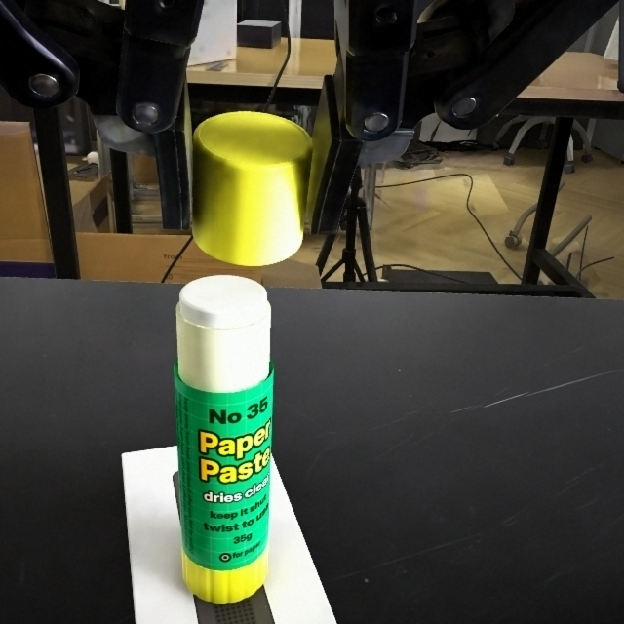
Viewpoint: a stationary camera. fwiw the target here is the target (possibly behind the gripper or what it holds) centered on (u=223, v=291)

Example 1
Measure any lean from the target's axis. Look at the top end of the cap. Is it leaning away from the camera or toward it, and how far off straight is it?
Toward the camera, 14 degrees
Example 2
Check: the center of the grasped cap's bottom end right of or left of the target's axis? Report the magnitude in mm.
6.7 mm right
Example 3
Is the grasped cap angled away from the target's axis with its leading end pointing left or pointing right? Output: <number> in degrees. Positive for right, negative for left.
-2
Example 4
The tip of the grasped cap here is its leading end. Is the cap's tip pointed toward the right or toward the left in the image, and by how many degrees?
Toward the left, 2°
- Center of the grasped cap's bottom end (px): (247, 232)
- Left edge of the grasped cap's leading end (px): (192, 230)
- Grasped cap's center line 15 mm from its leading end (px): (250, 185)
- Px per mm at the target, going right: 3.5
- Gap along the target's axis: 17.2 mm
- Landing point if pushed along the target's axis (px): (247, 289)
